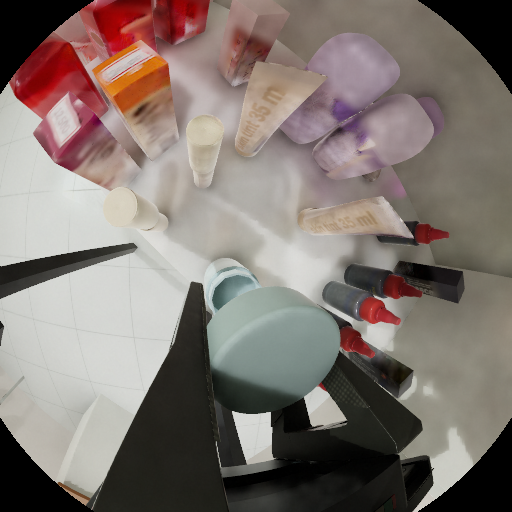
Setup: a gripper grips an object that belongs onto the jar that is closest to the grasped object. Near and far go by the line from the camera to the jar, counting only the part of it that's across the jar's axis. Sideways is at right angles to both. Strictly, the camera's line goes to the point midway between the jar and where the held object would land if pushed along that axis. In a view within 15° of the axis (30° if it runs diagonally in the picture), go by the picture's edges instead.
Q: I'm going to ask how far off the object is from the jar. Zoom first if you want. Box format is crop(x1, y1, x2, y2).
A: crop(160, 240, 360, 440)
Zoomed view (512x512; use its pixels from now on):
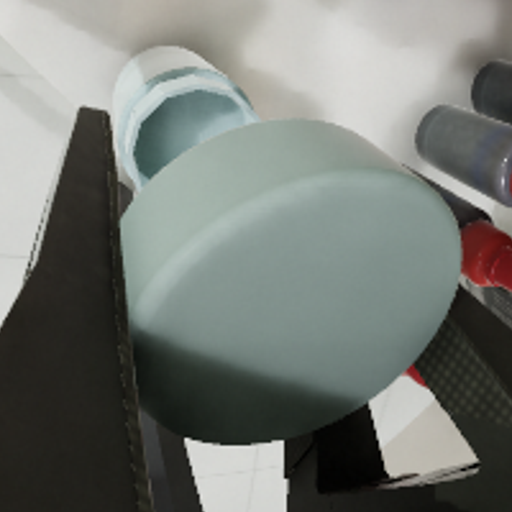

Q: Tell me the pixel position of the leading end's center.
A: (263, 259)

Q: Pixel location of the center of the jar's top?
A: (198, 153)

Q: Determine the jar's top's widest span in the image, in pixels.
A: 140

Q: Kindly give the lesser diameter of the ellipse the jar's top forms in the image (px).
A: 130

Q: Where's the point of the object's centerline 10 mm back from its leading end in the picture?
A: (293, 306)

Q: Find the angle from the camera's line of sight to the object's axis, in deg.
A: 43

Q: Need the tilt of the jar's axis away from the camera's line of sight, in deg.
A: 21

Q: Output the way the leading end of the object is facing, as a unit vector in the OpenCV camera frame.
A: [-0.34, -0.24, 0.91]

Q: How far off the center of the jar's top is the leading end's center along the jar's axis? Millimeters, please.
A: 67 mm

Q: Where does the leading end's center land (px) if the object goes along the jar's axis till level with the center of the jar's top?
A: (184, 129)

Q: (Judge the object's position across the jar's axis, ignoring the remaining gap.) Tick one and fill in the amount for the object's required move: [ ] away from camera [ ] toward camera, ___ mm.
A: Away from camera, 7 mm

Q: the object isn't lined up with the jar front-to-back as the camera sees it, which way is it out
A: forward, toward the camera

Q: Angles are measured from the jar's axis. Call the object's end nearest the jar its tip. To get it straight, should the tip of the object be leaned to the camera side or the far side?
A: Lean it 9° to the far side.

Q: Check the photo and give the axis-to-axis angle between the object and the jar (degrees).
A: 9
